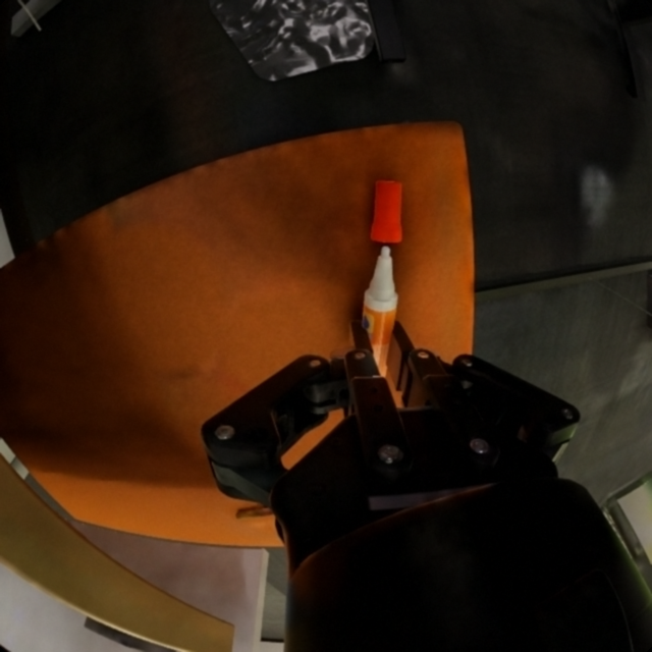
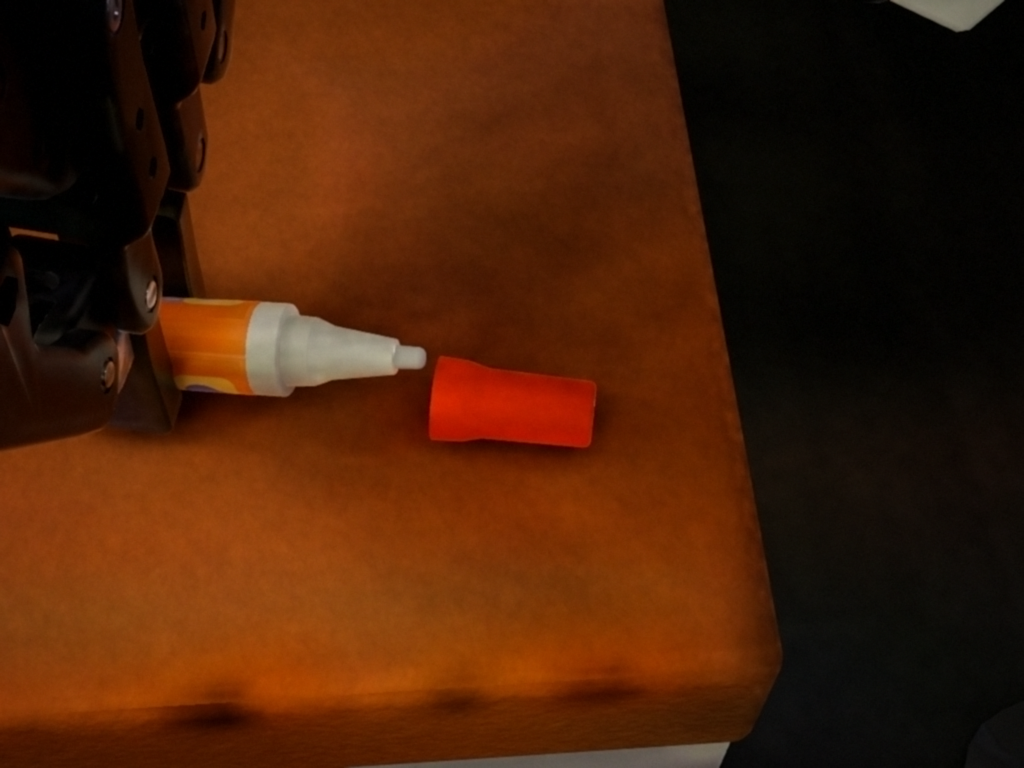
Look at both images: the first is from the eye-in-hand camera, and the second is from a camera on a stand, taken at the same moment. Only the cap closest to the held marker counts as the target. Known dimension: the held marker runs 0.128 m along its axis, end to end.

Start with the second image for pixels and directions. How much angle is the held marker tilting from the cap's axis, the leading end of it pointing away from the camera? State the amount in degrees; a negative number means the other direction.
-4.6

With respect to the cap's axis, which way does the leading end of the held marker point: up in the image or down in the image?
Up

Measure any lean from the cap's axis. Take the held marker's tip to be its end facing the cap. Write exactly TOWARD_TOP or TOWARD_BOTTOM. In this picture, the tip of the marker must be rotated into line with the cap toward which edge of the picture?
TOWARD_BOTTOM

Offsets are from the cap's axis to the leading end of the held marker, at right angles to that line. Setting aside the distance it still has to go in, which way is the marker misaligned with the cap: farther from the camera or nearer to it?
Nearer

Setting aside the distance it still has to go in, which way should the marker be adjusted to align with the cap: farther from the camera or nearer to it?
Farther
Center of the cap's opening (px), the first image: [386, 239]
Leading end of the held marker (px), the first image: [385, 247]
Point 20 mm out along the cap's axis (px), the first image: [383, 278]
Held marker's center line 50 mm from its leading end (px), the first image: [376, 338]
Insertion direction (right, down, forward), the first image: [0.00, -0.89, -0.46]
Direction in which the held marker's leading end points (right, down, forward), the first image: [0.01, -0.84, -0.54]
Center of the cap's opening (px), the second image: [435, 397]
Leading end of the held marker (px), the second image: [425, 358]
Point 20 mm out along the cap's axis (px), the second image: [323, 385]
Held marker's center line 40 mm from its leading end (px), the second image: [199, 344]
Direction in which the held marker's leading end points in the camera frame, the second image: [0.99, 0.06, -0.13]
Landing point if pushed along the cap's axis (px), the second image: [435, 359]
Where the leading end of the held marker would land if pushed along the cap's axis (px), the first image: [386, 243]

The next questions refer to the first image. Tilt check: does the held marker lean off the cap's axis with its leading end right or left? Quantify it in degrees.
Right, 1.4 degrees
